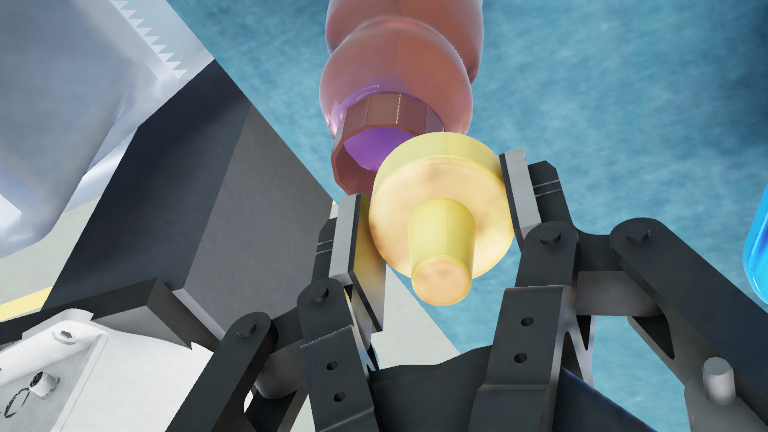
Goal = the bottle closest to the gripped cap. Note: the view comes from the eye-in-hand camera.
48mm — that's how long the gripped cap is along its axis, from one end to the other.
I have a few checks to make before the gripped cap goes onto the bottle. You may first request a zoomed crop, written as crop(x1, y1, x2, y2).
crop(240, 72, 600, 432)
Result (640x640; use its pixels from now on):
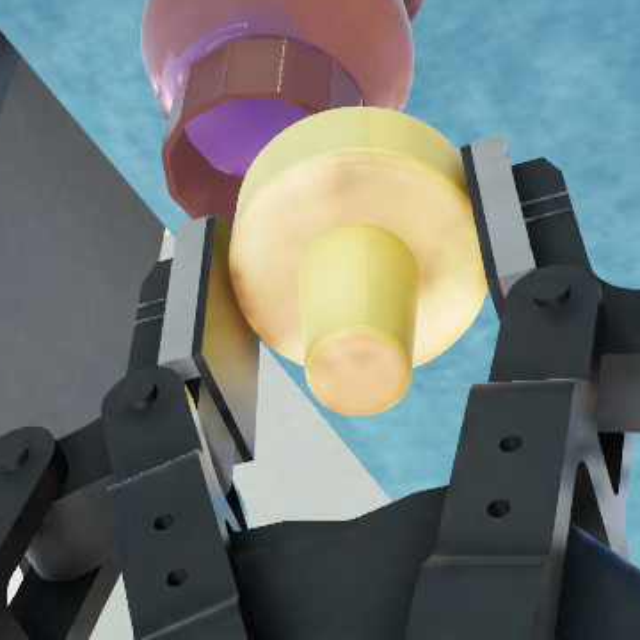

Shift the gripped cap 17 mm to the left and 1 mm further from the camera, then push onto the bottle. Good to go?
No. Tilt the gripped cap's back end 15.0° further from the camera, pivoting on its leading end. Then make that move, and slide it straight on.

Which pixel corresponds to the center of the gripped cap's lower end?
(359,215)

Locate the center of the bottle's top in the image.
(261,172)

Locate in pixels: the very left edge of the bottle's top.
(161,163)

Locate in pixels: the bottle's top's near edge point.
(266,92)

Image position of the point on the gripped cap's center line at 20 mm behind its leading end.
(359,275)

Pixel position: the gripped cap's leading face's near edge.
(372,103)

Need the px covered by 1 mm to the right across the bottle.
5.8

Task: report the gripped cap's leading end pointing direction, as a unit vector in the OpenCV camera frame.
[0.07, -0.49, 0.87]

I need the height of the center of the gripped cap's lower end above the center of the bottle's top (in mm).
10

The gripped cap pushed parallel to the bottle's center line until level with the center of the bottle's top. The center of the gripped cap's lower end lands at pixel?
(361,177)
